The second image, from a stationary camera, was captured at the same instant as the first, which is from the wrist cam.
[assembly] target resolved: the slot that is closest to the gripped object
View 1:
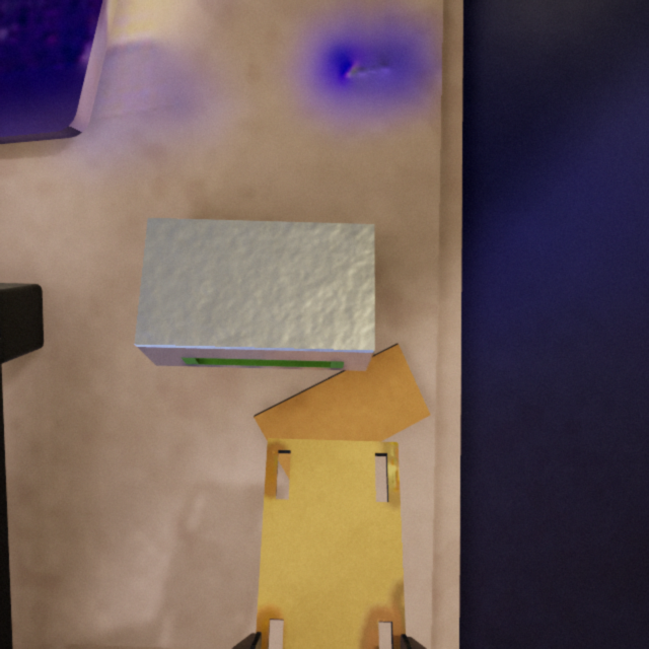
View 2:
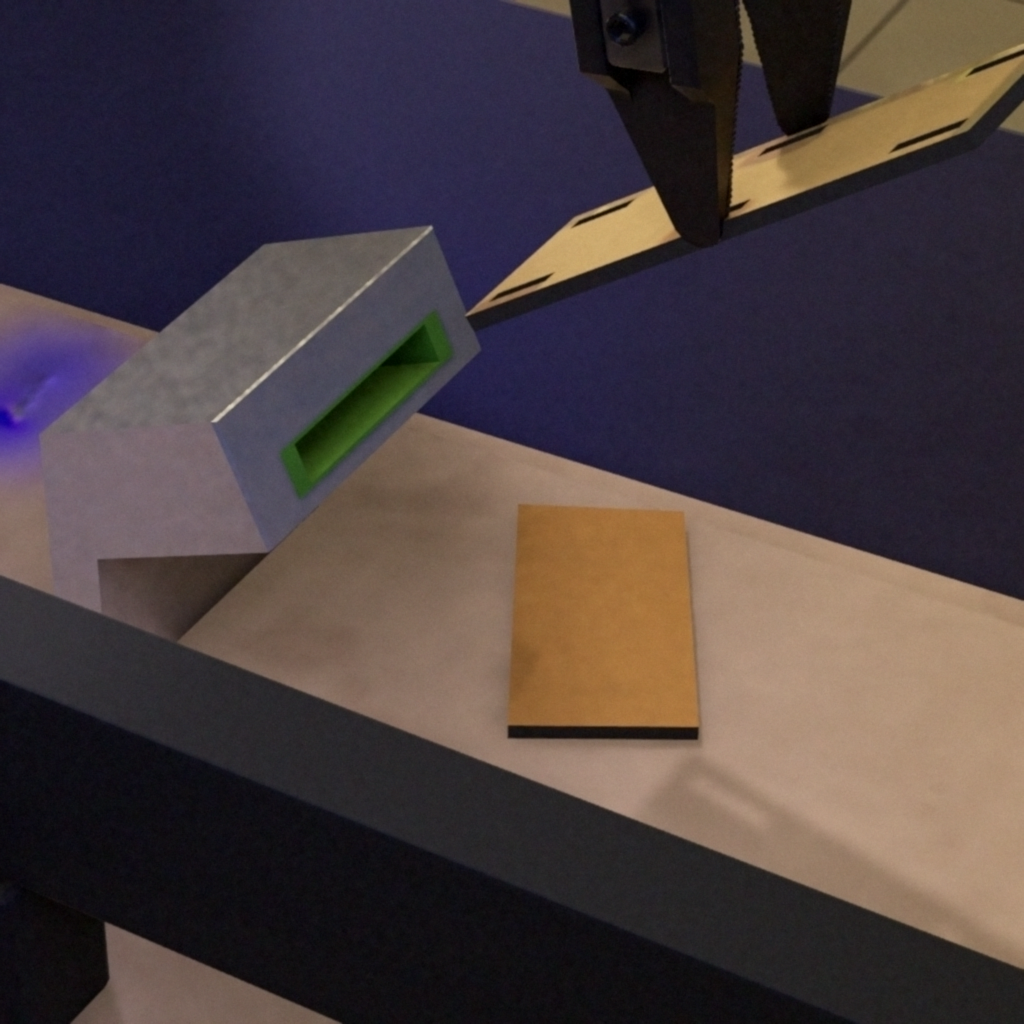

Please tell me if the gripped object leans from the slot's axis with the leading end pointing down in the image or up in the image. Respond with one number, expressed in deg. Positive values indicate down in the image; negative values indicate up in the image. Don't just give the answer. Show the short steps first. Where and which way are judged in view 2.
Leading end at (525, 273)
50 mm back along its center line: (751, 188)
If it were straight, that would be at (779, 248)
The difference has a component of 61.4 px up in the image
At about 6.46 px/mm, that's 61.4 / 6.46 = 9.5 mm
Its tail end leans asin(9.5 / 50) = 11° that way, so its leading end points down in the image
Answer: +11
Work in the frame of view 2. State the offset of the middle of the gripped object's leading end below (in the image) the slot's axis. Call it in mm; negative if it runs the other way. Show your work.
Leading end at (525, 273), slot at (369, 401)
Gap along the axis ≈ 24.2 mm
Pushed straight in, it lands at (411, 284)
Its miss has a component of 113.0 px up in the image
Scale that way ≈ 5.97 px/mm
Offset = 113.0 / 5.97 = 18.9 mm
Answer: -18.9
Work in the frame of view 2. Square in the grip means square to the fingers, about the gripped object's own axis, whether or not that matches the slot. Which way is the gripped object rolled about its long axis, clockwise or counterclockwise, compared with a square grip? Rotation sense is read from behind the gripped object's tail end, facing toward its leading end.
Clockwise
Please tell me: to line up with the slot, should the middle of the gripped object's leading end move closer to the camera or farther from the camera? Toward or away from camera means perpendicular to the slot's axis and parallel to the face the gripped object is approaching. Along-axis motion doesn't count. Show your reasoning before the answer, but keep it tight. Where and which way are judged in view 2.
View 2: leading end at (525, 273), slot at (369, 401)
View 1: leading end at (332, 441), slot at (263, 362)
Let g be the gap along the axis, d the offset away from view 2's camera, and s the offset downward in view 2
s ≈ -18.9 mm
In view 2 it looks 27.2 mm out along the axis: 0.77 g + 0.64 d + 0.01 s = 27.2
In view 1 it looks 19.9 mm across the axis (right is positive): 0.93 d - 0.37 s = 19.9
Solving: g = 24.0 mm, d = 13.9 mm
Answer: Closer
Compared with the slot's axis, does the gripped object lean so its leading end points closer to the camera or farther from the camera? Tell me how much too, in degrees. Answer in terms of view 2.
5° farther
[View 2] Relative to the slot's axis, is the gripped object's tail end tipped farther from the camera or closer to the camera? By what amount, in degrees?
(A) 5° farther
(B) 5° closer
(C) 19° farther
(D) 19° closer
B
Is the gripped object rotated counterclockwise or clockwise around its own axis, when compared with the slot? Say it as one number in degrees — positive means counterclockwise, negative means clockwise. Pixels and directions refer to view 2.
-1
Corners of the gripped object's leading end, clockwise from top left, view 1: (267, 438), (398, 442), (396, 445), (267, 441)
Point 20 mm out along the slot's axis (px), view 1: (260, 429)
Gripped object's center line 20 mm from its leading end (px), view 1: (331, 516)
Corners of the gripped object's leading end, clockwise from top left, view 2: (463, 316), (575, 217), (583, 232), (473, 332)
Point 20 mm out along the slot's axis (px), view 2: (463, 395)
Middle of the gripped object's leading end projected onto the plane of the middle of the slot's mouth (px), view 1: (334, 356)
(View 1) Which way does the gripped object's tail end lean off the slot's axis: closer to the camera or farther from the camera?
Closer
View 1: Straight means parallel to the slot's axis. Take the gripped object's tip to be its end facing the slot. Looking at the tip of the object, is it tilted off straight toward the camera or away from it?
Away
